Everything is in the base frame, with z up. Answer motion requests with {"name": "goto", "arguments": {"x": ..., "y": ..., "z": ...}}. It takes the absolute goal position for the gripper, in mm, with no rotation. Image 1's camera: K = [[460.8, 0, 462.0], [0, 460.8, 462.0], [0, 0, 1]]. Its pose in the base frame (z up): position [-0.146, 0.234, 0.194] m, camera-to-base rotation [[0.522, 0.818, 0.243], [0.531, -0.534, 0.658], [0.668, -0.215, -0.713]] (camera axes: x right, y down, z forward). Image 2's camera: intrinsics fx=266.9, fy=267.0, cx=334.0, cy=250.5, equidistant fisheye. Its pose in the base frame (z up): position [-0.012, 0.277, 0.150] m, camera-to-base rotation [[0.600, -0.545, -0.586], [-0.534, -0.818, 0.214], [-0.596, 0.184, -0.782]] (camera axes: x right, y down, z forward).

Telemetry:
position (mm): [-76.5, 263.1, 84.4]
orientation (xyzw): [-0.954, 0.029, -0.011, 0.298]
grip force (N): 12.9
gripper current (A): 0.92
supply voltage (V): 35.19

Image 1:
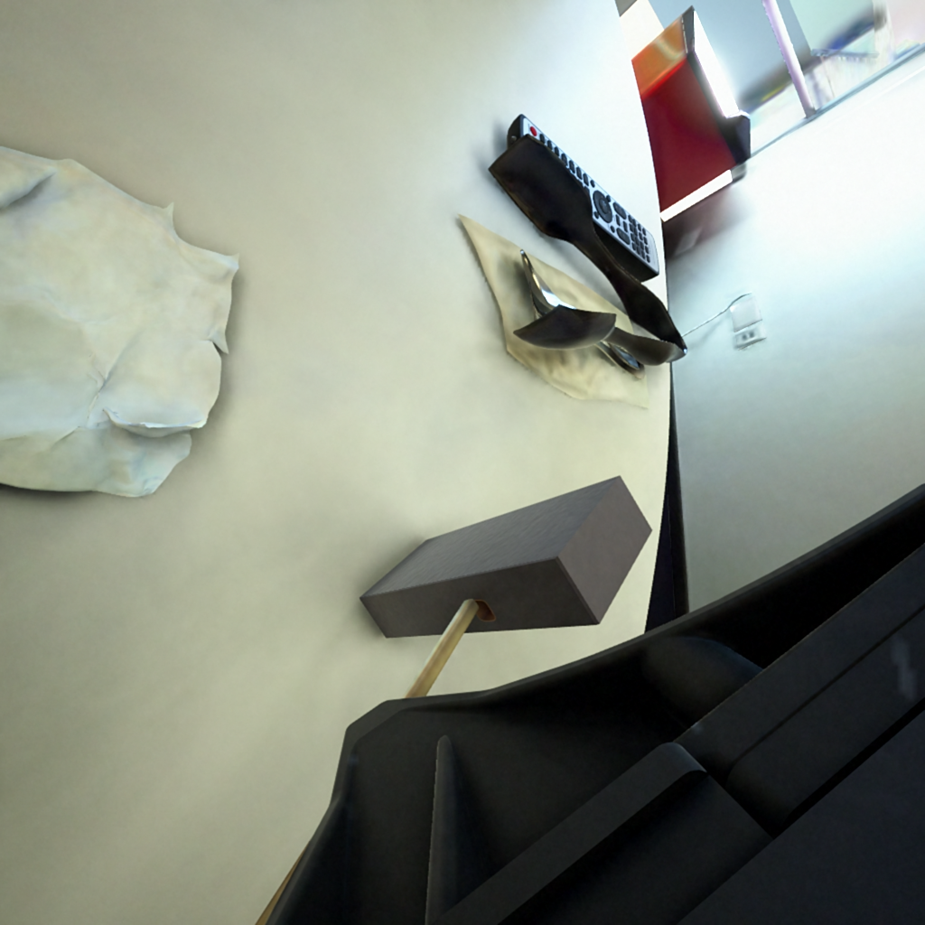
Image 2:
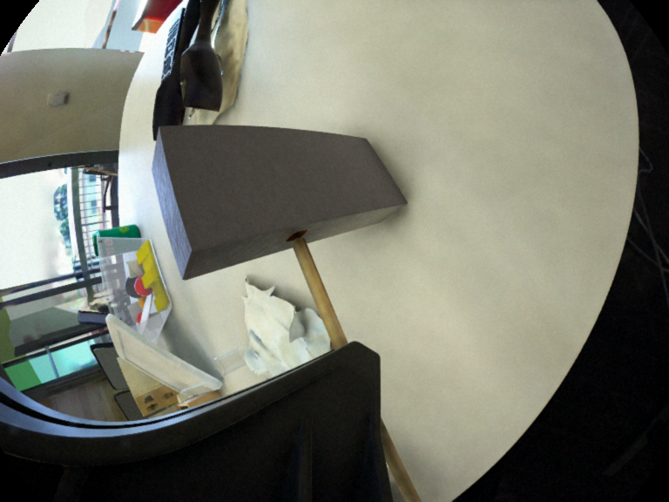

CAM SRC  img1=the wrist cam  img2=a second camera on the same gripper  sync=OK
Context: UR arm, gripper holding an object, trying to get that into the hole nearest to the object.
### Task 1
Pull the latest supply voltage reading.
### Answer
35.19 V

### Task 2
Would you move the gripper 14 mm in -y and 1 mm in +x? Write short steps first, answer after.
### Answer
Now at [-76.5, 263.1, 84.4]
Move by [1.0, -14.0, 0.0]
x: -76.5 + 1.0 = -75.5
y: 263.1 - 14.0 = 249.1
z: 84.4 + 0.0 = 84.4
Answer: {"name": "goto", "arguments": {"x": -75.5, "y": 249.1, "z": 84.4}}
